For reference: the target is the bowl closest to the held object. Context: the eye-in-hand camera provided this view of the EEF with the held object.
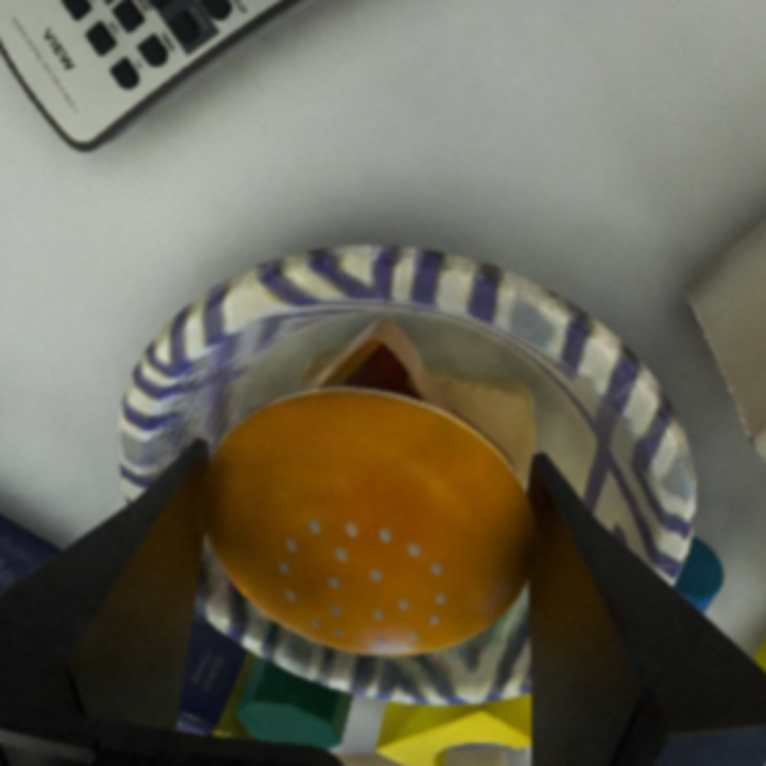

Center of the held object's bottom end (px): (368, 519)
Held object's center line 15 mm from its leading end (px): (354, 569)
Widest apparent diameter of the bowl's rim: 526 px
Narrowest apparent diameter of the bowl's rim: 383 px
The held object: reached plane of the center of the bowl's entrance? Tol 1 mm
No
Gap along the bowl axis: 9.6 mm
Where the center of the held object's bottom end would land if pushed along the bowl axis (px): (376, 491)
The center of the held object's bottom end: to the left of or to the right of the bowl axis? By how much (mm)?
5.9 mm left
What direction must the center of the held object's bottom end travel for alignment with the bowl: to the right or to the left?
Right
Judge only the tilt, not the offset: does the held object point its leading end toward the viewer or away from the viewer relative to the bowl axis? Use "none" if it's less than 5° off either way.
none
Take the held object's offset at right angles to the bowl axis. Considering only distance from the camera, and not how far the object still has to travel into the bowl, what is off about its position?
It is too close to the camera
